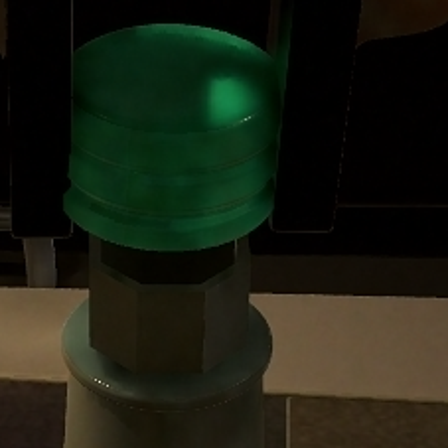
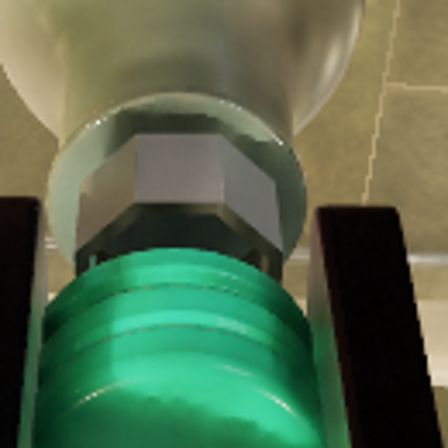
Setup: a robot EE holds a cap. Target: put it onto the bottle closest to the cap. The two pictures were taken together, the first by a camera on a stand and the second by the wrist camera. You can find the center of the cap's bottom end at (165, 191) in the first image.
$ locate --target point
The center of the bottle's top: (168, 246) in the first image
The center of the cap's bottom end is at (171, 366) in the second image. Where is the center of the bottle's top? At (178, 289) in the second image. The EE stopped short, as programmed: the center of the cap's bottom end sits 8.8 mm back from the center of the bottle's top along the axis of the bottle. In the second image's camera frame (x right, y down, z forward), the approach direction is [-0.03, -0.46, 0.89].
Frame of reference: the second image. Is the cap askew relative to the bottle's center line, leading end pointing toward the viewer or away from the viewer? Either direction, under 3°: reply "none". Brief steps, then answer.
If it were straight, the cap would be seen about 39° from end-on
It's seen about 39° from end-on
Its tail end leans 39 - 39 = 0°
Answer: none
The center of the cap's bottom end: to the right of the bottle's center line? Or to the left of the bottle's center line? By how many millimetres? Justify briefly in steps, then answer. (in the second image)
Leading end at (171, 366), bottle at (178, 289)
Gap along the axis ≈ 8.8 mm
Pushed straight on, it lands at (171, 304)
Its miss has a component of 7.0 px to the left
Scale that way ≈ 10.95 px/mm
Offset = 7.0 / 10.95 = 0.6 mm
Answer: 0.6 mm left
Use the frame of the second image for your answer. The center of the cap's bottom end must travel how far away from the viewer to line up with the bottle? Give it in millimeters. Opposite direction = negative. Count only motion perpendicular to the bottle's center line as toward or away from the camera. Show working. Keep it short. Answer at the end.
The second image: leading end at (171, 366), bottle at (178, 289)
The first image: leading end at (165, 191), bottle at (168, 246)
Let g be the gap along the axis, d the offset away from the second image's camera, and s the offset to the right in the second image
s ≈ -0.6 mm
In the second image it looks 6.5 mm out along the axis: 0.59 g + 0.81 d = 6.5
In the first image it looks 6.4 mm out along the axis: 0.83 g - 0.56 d + 0.03 s = 6.4
Solving: g = 8.8 mm, d = 1.6 mm
Answer: -1.6
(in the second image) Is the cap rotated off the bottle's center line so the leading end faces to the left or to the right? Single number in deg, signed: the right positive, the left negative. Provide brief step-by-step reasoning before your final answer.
Leading end at (171, 366)
10 mm back along its center line: (174, 445)
If it were straight, that would be at (171, 444)
The difference has a component of 2.7 px to the right
At about 12.35 px/mm, that's 2.7 / 12.35 = 0.2 mm
Its tail end leans asin(0.2 / 10) = 1° that way, so its leading end points to the left
Answer: -1
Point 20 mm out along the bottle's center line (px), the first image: (172, 98)
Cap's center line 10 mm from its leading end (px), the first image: (169, 116)
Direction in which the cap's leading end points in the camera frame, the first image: [0.04, 0.80, 0.60]
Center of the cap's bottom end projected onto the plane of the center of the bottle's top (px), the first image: (163, 254)
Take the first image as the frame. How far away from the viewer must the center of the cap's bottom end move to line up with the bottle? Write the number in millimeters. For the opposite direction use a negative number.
1.7
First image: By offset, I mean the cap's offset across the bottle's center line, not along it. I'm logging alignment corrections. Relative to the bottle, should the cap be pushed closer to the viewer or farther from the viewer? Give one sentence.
It should be pushed farther from the viewer.
